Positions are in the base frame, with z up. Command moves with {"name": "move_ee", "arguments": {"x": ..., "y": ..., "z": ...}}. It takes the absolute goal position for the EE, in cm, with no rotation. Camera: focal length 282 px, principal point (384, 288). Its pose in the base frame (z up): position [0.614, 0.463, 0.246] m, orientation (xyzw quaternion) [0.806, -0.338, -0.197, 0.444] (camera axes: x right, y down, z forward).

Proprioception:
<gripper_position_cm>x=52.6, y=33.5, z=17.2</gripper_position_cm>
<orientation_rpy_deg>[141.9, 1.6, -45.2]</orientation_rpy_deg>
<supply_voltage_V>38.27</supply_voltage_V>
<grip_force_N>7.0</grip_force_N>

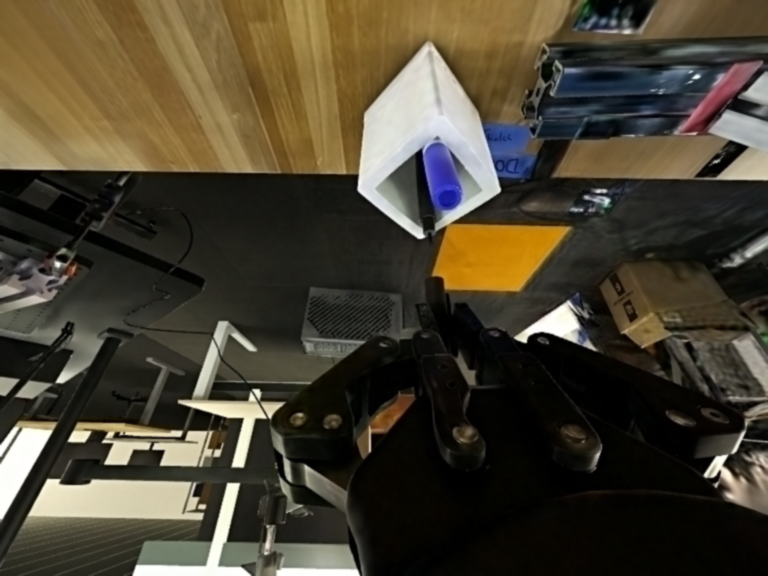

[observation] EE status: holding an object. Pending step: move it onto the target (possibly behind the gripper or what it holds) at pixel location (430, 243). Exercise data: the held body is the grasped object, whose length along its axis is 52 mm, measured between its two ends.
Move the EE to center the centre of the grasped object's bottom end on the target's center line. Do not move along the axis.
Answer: {"name": "move_ee", "arguments": {"x": 52.6, "y": 33.5, "z": 17.2}}
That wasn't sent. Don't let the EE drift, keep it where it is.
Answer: {"name": "move_ee", "arguments": {"x": 52.6, "y": 33.5, "z": 17.2}}
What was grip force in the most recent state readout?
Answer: 7.0 N
